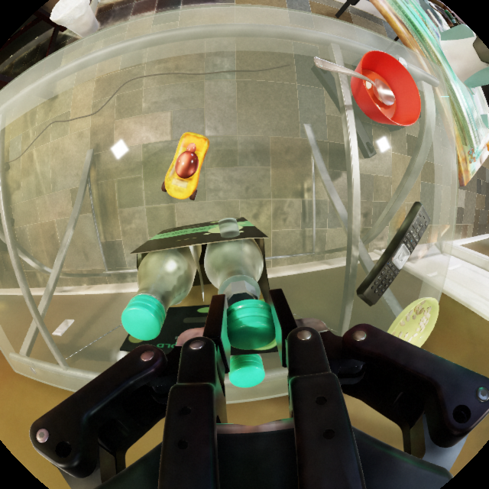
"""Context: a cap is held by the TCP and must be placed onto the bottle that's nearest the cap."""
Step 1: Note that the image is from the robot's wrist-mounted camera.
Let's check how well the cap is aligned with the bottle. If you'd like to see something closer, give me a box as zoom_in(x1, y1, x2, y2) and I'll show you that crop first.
zoom_in(190, 260, 290, 360)
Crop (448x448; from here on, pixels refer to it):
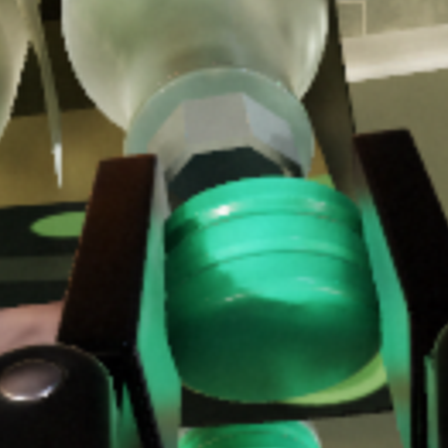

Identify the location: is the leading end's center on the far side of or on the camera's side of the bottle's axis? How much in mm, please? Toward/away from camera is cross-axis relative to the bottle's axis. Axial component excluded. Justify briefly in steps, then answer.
Leading end at (261, 243), bottle at (230, 205)
Gap along the axis ≈ 6.0 mm
Pushed straight on, it lands at (255, 216)
Its miss has a component of 15.8 px away from the camera
Scale that way ≈ 6.73 px/mm
Offset = 15.8 / 6.73 = 2.3 mm
So: 2.3 mm to the far side

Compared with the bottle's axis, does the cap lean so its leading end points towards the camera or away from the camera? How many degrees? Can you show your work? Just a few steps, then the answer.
If it were straight, the cap would be seen about 35° from end-on
It's seen about 54° from end-on
Its tail end leans 54 - 35 = 19° away from the camera, so its leading end points towards the camera
So: 19 degrees towards

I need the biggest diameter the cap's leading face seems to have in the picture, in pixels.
214

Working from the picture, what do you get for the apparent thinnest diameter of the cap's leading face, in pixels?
125

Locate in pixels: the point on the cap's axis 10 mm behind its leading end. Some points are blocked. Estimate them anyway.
(270, 313)

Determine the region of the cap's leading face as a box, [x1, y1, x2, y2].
[153, 174, 366, 301]

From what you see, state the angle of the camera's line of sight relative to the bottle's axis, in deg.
32

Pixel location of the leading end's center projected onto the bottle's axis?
(235, 232)

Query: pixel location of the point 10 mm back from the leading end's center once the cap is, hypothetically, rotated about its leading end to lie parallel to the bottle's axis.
(272, 293)
